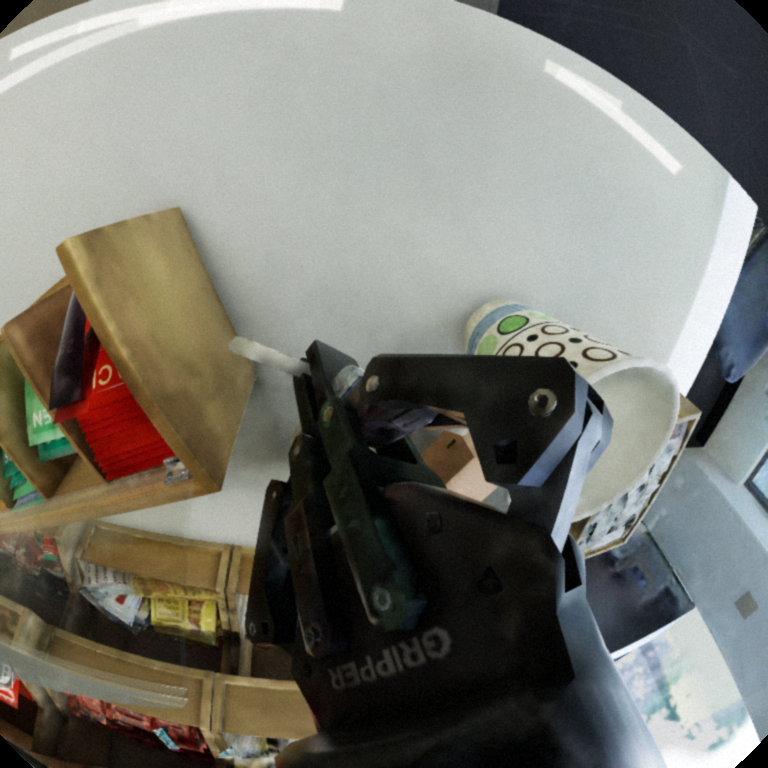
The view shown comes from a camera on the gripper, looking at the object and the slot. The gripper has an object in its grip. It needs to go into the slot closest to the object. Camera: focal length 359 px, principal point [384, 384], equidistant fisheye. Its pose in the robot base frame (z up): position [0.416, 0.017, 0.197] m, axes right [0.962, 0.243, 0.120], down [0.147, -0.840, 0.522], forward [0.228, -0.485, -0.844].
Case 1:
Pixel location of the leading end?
[467, 432]
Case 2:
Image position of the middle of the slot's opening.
[451, 443]
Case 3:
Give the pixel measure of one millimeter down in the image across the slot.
1.7
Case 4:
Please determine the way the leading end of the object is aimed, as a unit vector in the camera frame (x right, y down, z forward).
[0.71, 0.30, 0.64]
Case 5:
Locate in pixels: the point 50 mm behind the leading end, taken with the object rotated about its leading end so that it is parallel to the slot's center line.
[404, 408]
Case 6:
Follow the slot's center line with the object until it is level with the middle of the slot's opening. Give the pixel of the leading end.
[468, 432]
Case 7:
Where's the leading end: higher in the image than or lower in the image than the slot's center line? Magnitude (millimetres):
Higher, 9.7 mm
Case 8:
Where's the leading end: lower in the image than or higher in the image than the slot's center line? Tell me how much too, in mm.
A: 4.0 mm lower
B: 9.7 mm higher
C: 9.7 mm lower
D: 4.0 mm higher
B
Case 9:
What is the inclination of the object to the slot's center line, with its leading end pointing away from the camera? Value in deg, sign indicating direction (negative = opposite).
5
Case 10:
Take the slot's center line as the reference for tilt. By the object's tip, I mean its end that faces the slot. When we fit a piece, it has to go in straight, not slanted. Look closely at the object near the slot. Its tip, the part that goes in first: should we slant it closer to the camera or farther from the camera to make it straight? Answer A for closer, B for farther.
A
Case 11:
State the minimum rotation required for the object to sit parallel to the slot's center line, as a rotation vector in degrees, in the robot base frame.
[-1, -5, 2]
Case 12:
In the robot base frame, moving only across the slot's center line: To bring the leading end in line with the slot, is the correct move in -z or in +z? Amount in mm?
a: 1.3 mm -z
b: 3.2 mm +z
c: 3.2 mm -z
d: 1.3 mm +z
c
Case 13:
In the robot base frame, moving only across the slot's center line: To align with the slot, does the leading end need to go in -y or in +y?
-y
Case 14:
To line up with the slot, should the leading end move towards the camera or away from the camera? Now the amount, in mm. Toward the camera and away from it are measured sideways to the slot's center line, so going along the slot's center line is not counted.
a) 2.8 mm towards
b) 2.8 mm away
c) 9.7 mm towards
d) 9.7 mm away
d
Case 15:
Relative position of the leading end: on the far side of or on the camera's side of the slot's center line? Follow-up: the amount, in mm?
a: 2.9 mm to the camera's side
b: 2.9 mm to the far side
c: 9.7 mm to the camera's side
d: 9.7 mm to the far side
c
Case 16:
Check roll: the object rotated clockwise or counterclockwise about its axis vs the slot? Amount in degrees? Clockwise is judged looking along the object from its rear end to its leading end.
Can't tell exactly from this view: somewhere between 11° clockwise and 20° counterclockwise. A closer look or another angle would help.
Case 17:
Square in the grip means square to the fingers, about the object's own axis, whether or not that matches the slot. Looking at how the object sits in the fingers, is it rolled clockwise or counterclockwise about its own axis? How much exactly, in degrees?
Can't tell exactly from this view: somewhere between 6° clockwise and 24° counterclockwise. A closer look or another angle would help.
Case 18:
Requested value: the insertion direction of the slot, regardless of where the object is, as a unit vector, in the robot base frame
[0.91, -0.36, -0.22]
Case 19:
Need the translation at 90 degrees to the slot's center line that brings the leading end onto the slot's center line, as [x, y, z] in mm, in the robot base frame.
[-5.5, -12.1, -3.2]
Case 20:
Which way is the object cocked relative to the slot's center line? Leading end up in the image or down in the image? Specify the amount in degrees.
0°
